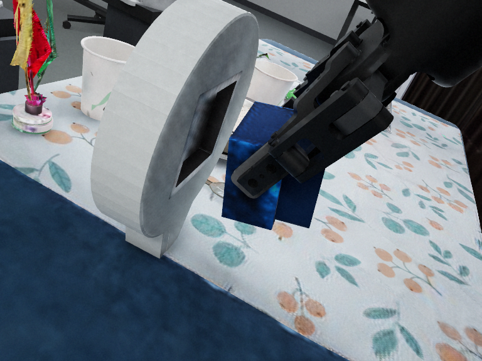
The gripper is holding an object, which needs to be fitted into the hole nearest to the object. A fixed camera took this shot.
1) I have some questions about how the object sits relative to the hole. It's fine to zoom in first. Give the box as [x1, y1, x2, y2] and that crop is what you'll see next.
[140, 50, 350, 260]
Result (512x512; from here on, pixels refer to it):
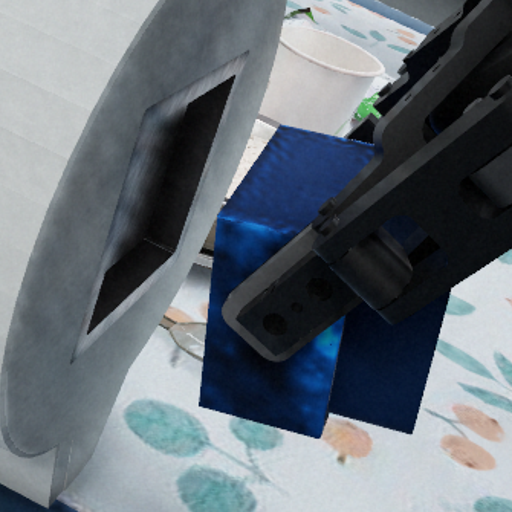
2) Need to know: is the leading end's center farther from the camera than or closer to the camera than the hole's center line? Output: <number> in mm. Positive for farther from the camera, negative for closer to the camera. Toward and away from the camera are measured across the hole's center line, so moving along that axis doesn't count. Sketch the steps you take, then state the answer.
Leading end at (240, 261), hole at (164, 200)
Gap along the axis ≈ 27.0 mm
Pushed straight in, it lands at (160, 222)
Its miss has a component of 6.3 px farther from the camera
Scale that way ≈ 0.84 px/mm
Offset = 6.3 / 0.84 = 7.5 mm
=> 7.5
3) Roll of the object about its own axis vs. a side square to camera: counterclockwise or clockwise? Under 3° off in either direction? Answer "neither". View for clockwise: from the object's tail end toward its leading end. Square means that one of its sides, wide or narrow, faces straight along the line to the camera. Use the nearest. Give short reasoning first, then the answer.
Across its leading end, its midline runs from (230, 347) to (252, 164)
Square to the camera, that would run from (215, 365) to (266, 156)
So it's rolled about 32° counterclockwise
=> counterclockwise
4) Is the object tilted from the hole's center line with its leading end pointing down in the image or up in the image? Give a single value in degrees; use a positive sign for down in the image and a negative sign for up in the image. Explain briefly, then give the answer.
Leading end at (240, 261)
50 mm back along its center line: (407, 302)
If it were straight, that would be at (395, 336)
The difference has a component of 35.9 px up in the image
At about 3.5 px/mm, that's 35.9 / 3.5 = 10.3 mm
Its tail end leans asin(10.3 / 50) = 12° that way, so its leading end points down in the image
=> 12
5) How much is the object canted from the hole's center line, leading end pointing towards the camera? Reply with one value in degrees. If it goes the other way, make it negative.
-3
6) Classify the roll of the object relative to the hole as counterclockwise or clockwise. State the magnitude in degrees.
counterclockwise, 6°
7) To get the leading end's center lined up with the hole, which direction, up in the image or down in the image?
up
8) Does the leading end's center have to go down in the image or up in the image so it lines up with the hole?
up
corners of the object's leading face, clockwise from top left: (281, 122), (258, 296), (198, 408), (217, 215)
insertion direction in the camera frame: [-0.89, -0.44, 0.12]
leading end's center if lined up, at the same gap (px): (246, 239)
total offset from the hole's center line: 10.0 mm
